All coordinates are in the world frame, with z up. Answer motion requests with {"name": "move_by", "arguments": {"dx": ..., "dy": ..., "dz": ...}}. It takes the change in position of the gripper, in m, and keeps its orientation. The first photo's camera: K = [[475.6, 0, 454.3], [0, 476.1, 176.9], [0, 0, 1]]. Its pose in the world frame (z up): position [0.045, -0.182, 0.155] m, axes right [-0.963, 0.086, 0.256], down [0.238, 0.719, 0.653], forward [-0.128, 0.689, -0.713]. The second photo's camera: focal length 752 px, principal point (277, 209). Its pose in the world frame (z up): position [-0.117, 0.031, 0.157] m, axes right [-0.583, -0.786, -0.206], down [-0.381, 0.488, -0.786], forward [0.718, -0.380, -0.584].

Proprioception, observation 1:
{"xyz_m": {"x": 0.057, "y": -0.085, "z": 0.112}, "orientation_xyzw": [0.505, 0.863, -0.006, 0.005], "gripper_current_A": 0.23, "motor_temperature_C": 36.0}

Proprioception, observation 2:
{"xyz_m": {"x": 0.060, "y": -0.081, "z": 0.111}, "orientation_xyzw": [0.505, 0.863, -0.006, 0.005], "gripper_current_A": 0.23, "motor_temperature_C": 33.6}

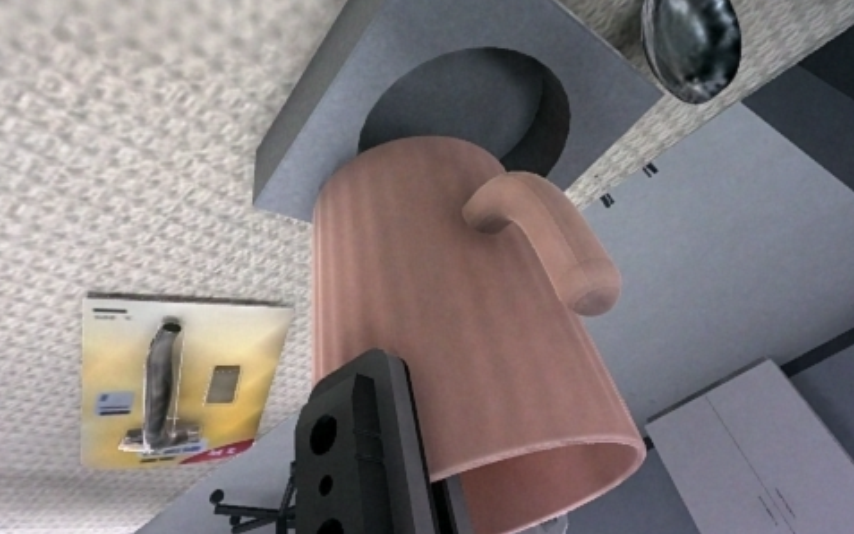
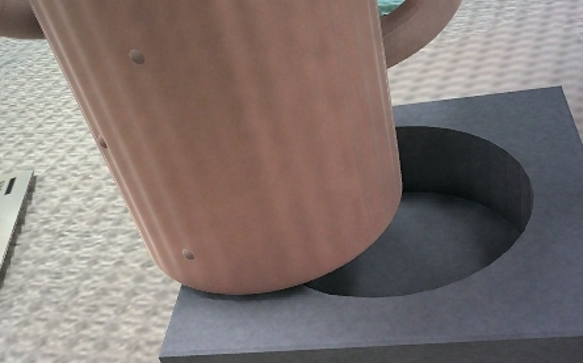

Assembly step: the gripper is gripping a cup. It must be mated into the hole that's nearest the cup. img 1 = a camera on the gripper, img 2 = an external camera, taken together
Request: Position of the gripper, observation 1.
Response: {"x": 0.057, "y": -0.085, "z": 0.112}

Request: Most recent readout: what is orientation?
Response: [0.505, 0.863, -0.006, 0.005]

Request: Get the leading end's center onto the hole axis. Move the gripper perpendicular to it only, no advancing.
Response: {"name": "move_by", "arguments": {"dx": -0.023, "dy": -0.023, "dz": 0.000}}
